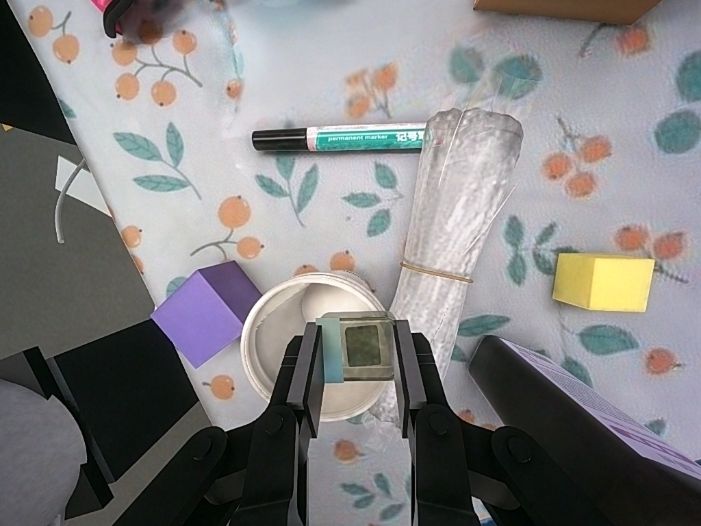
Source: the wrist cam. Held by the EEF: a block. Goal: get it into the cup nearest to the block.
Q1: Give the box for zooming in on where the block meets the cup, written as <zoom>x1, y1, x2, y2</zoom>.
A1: <zoom>160, 100, 530, 470</zoom>
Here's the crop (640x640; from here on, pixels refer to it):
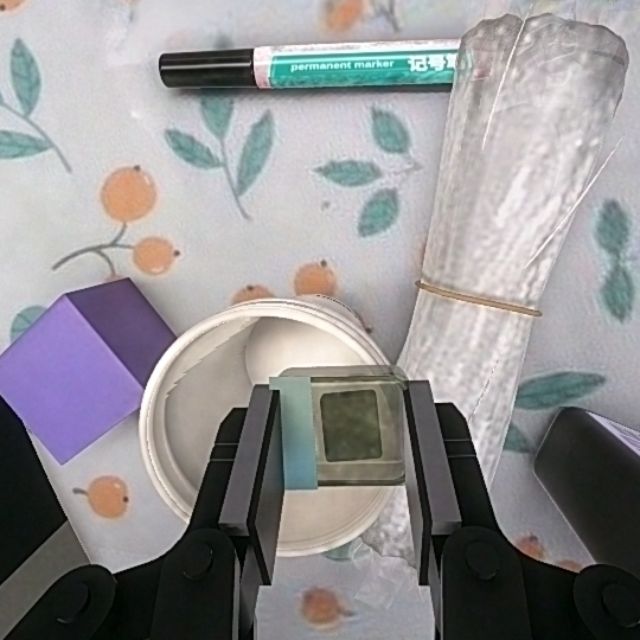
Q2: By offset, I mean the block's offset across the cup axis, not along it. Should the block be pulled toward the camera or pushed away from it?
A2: pushed
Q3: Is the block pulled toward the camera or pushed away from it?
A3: pulled
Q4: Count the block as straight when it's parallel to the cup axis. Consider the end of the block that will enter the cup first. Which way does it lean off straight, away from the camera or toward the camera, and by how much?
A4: Away from the camera, 5°
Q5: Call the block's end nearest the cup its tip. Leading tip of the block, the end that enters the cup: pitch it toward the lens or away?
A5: Toward the lens
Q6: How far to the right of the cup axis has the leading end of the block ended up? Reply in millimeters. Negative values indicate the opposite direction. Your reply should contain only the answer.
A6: +17.7
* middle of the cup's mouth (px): (269, 438)
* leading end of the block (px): (344, 414)
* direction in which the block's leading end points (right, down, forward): [0.07, -0.03, 1.00]
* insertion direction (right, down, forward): [0.08, -0.12, 0.99]
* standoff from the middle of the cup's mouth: 2.9 mm
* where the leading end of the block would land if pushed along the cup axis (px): (344, 409)
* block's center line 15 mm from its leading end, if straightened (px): (341, 439)
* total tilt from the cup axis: 5 deg
